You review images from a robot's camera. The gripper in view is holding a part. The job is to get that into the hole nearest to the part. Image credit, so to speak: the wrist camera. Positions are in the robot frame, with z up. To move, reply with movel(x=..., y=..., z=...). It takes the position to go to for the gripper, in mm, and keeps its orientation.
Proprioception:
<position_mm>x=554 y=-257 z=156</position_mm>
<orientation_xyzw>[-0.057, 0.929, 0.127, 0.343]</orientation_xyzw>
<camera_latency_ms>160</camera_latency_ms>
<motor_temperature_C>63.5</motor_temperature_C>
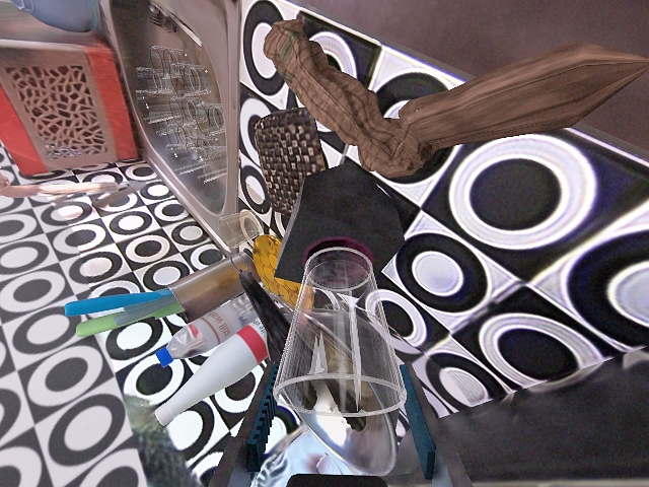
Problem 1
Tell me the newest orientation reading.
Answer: [-0.057, 0.929, 0.127, 0.343]
